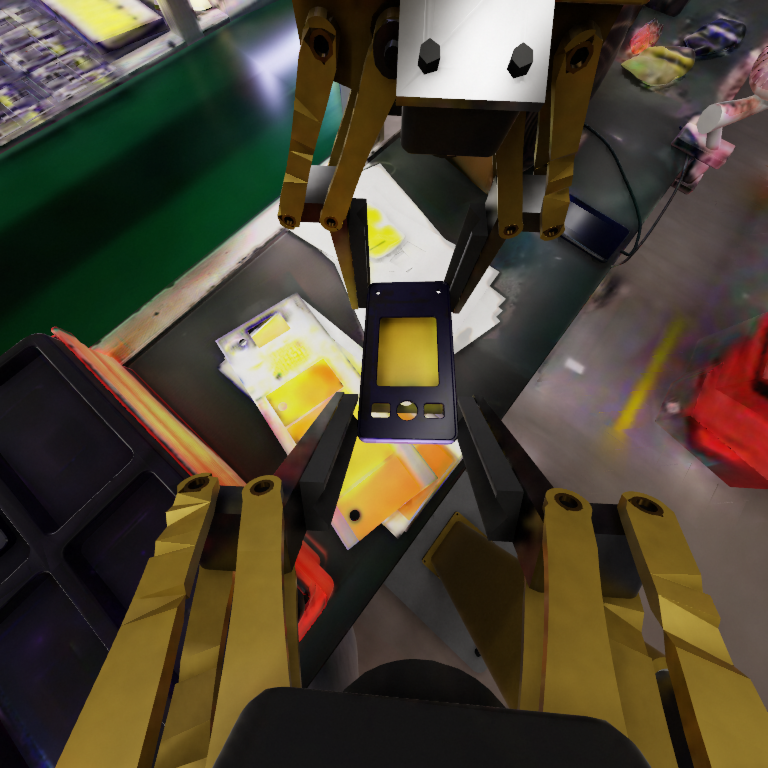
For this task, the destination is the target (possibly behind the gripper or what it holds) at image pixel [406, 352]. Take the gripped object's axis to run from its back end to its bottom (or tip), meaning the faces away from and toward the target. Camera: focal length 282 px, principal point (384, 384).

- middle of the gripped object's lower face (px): (407, 356)
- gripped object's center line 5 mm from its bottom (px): (407, 352)
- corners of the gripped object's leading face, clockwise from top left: (369, 288), (448, 287), (457, 445), (357, 442)
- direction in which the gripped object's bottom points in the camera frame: [0.07, 0.38, 0.92]
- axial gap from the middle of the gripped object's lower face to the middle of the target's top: 12 mm
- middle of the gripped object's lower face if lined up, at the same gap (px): (407, 344)
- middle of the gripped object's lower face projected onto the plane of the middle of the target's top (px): (405, 363)
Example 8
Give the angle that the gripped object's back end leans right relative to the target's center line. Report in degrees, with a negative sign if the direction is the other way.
-5
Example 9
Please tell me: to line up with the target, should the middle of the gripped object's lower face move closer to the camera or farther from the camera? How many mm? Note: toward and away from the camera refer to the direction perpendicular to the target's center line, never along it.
farther, 8 mm
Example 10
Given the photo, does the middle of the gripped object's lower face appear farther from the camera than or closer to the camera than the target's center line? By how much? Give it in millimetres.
closer, 8 mm
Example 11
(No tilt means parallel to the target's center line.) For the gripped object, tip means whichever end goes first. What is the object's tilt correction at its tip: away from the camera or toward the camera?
The tip needs 4° away from the camera.
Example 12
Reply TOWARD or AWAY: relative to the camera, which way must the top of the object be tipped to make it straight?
TOWARD
